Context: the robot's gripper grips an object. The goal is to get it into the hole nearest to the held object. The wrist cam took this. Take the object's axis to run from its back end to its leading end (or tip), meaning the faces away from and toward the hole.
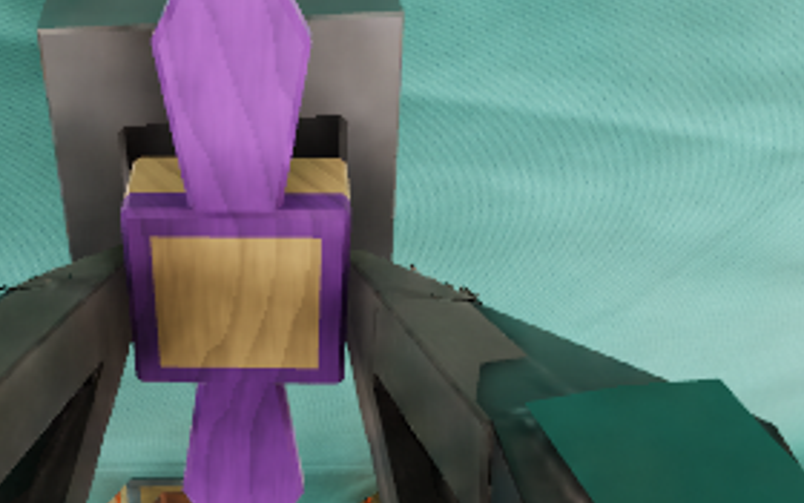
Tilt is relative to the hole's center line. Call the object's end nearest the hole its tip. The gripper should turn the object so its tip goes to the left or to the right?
So the tip goes to the left.
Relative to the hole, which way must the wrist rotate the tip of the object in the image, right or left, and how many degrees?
Left, 5 degrees
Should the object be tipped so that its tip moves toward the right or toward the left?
Its tip should move toward the left.
